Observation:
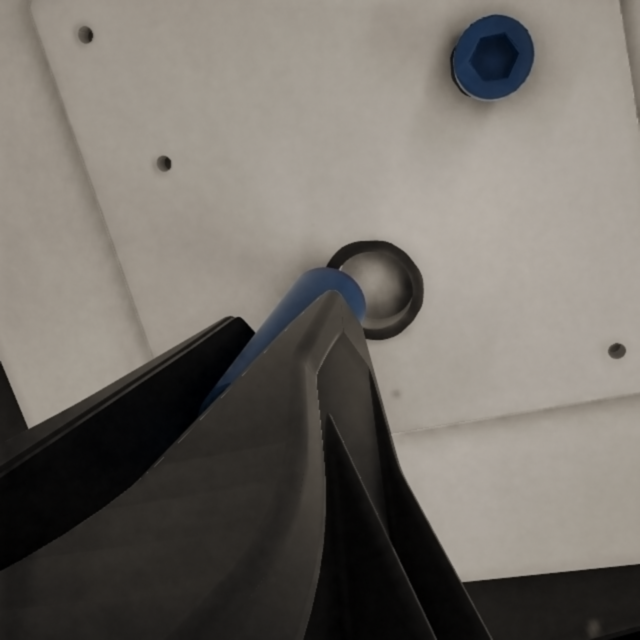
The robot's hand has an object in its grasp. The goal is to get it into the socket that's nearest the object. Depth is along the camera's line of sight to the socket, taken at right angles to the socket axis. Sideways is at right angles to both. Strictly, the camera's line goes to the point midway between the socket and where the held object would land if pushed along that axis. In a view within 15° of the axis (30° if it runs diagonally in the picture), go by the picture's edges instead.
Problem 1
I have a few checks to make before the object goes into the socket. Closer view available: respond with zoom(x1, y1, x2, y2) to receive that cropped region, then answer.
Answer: zoom(170, 140, 460, 430)
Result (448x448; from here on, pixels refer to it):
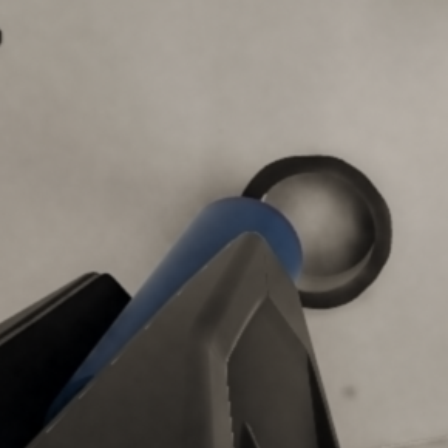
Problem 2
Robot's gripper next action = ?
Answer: Swing the object's tail end 5.6° closer to the camera, pivoting on its leading end. Shift the object 6.6 mm right and 4.6 mm closer to the camera. Then push it straight in.
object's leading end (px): x=243, y=253
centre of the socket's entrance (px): x=312, y=233
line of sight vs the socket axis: 15.4°
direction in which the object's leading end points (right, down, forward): [0.22, -0.37, 0.90]
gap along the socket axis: 9.2 mm
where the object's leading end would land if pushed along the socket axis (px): x=255, y=236
